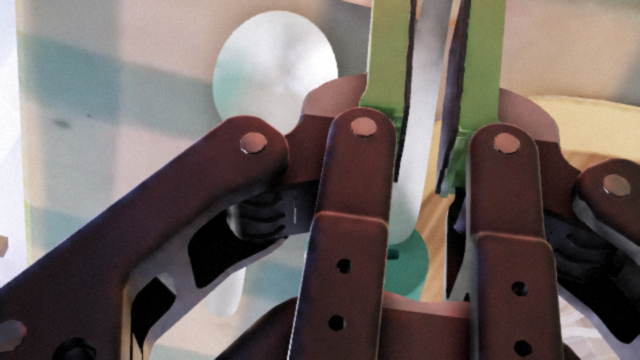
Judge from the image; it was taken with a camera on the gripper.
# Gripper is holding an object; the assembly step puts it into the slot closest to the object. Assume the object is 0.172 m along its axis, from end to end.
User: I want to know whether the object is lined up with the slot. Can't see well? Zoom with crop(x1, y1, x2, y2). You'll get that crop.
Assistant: crop(270, 80, 500, 310)
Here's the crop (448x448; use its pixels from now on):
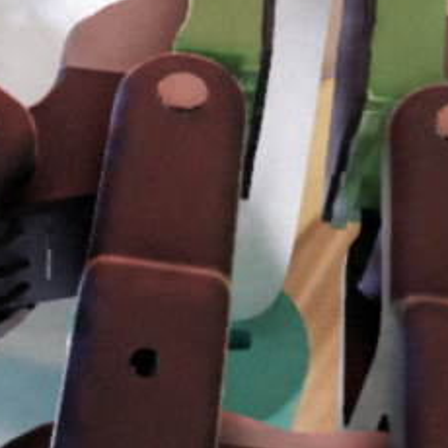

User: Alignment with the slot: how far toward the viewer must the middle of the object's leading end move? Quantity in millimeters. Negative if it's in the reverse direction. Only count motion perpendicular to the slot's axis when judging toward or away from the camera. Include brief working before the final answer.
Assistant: Leading end at x=225, y=318, slot at x=190, y=335
Gap along the axis ≈ 1.1 mm
Pushed straight in, it lands at x=224, y=322
Its miss has a component of 19.8 px away from the viewer
Scale that way ≈ 4.86 px/mm
Offset = 19.8 / 4.86 = 4.1 mm
=> 4.1

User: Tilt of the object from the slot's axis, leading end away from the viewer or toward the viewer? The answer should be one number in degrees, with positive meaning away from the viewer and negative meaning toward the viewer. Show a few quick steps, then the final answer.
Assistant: Leading end at x=225, y=318
50 mm back along its center line: x=269, y=105
If it were straight, that would be at x=273, y=85
The difference has a component of 20.0 px toward the viewer
At about 4.93 px/mm, that's 20.0 / 4.93 = 4.1 mm
Its rear end leans asin(4.1 / 50) = 5° that way, so its leading end points away from the viewer
=> 5
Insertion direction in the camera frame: [-0.06, 0.69, 0.72]
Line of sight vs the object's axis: 35°
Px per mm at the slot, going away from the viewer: 4.9
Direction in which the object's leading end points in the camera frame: [-0.05, 0.63, 0.77]
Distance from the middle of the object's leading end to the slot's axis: 6.4 mm
